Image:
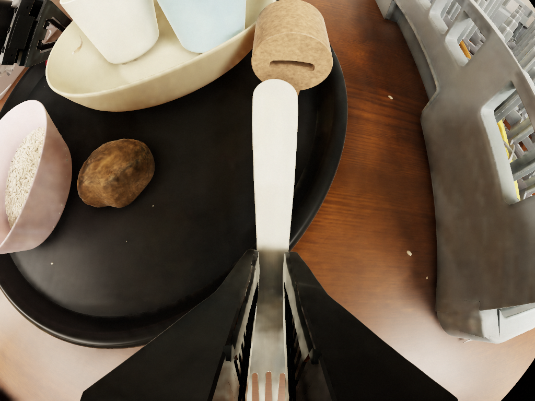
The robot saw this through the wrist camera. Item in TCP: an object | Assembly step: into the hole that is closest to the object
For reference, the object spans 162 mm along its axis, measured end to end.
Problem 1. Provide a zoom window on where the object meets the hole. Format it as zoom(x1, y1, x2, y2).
zoom(190, 30, 380, 220)
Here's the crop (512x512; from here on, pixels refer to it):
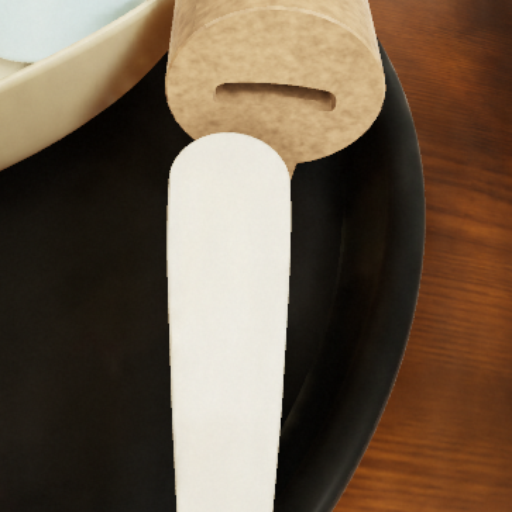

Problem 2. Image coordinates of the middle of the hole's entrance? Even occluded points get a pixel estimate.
(275, 95)

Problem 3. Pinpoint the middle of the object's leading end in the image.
(230, 135)

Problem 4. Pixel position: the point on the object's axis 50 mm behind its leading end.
(226, 380)

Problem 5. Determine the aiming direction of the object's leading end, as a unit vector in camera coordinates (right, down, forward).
[0.03, -0.98, 0.19]

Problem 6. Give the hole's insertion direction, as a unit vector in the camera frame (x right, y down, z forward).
[0.03, -0.96, 0.29]

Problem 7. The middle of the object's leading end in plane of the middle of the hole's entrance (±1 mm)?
no

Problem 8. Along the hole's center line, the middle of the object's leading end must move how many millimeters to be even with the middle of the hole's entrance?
6.5 mm

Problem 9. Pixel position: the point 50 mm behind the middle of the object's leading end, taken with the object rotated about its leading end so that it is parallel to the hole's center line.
(224, 368)

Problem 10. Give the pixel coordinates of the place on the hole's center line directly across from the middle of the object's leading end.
(276, 117)

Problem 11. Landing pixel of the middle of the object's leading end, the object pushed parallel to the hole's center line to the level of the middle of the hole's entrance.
(231, 112)

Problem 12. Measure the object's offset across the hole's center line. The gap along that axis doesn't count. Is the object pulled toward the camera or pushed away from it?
pushed

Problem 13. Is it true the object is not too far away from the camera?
No

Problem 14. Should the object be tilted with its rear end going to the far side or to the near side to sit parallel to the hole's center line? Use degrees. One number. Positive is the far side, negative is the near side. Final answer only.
-6

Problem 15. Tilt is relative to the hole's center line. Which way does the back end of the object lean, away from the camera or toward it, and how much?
Away from the camera, 6 degrees.

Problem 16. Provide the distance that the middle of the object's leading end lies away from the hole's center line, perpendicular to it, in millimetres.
9.9 mm
